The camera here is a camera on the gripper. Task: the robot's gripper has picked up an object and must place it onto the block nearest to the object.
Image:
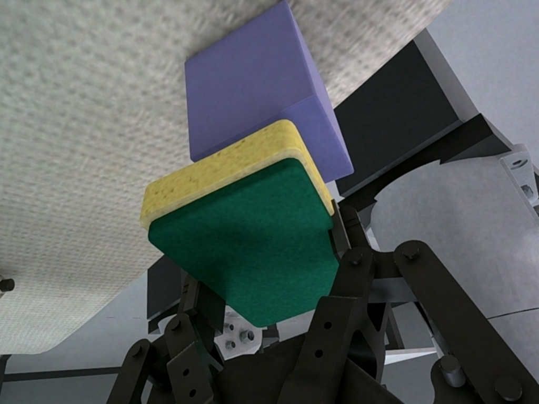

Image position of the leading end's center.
(265,221)
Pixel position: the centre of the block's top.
(277,166)
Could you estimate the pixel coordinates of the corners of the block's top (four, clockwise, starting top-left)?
(183,157), (317,95), (355,173), (252,212)
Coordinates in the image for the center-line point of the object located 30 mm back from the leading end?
(272,268)
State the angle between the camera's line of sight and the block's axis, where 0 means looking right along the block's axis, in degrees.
55 deg
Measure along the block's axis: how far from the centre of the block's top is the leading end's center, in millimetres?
29.6 mm
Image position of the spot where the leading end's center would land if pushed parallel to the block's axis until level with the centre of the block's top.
(257,175)
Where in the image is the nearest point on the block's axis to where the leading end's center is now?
(287,212)
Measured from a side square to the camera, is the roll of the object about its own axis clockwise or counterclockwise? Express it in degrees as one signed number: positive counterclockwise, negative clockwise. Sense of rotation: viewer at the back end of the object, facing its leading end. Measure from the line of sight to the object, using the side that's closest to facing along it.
21
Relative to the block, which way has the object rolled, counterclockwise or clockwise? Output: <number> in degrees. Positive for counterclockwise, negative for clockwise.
-1
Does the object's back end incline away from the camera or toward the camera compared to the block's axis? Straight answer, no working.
toward
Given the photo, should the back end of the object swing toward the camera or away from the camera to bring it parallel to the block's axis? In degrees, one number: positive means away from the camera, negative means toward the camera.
15
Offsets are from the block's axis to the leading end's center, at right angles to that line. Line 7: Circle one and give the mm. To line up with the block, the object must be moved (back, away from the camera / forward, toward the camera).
Forward, toward the camera, 4.7 mm
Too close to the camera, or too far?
Too far.
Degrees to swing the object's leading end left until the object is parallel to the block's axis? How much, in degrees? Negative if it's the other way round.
1
